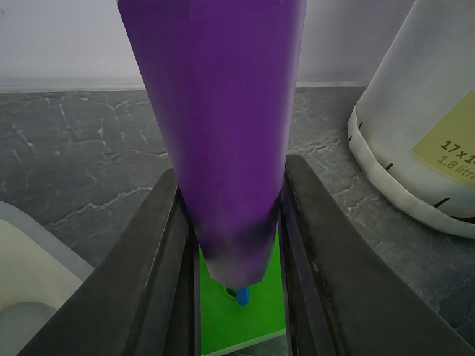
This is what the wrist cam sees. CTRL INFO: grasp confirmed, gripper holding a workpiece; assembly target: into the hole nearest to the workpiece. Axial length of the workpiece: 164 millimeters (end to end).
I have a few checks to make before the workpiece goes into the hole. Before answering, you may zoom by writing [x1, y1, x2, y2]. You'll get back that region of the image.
[200, 250, 300, 350]
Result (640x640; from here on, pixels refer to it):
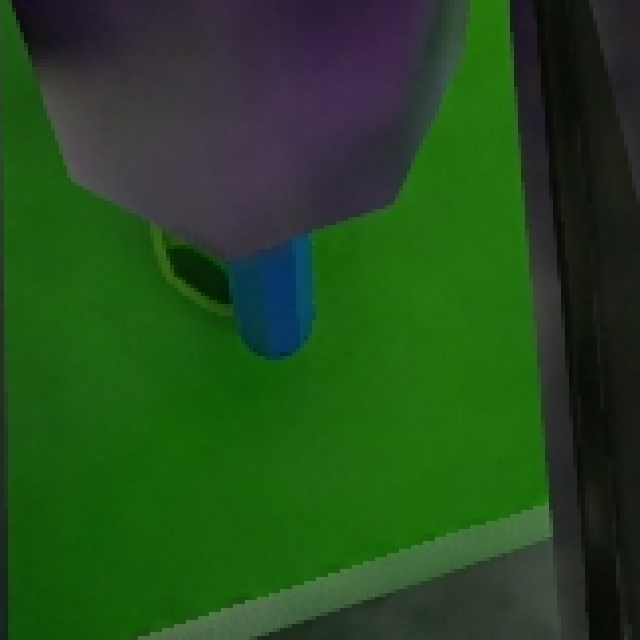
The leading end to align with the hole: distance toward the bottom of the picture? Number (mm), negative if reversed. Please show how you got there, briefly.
Leading end at [275, 327], hole at [231, 228]
Gap along the axis ≈ 1.7 mm
Pushed straight in, it lands at [269, 334]
Its miss has a component of 103.1 px toward the bottom of the picture
Scale that way ≈ 15.51 px/mm
Offset = 103.1 / 15.51 = 6.6 mm
Answer: -6.6
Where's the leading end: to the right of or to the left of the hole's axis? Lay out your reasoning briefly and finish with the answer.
Leading end at [275, 327], hole at [231, 228]
Gap along the axis ≈ 1.7 mm
Pushed straight in, it lands at [269, 334]
Its miss has a component of 38.2 px to the right
Scale that way ≈ 14.69 px/mm
Offset = 38.2 / 14.69 = 2.6 mm
Answer: Right
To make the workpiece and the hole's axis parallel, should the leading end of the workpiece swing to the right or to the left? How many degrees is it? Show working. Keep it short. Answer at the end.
Leading end at [275, 327]
30 mm back along its center line: [259, 173]
If it were straight, that would be at [397, 179]
The difference has a component of 134.1 px to the left
At about 18.56 px/mm, that's 134.1 / 18.56 = 7.2 mm
Its tail end leans asin(7.2 / 30) = 14° that way, so its leading end points to the right
Answer: 14° left
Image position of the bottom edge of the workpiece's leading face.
[275, 364]
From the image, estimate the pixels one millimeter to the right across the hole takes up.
14.5
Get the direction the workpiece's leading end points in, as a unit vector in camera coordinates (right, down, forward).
[0.04, 0.60, 0.80]
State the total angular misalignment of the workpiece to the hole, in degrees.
14
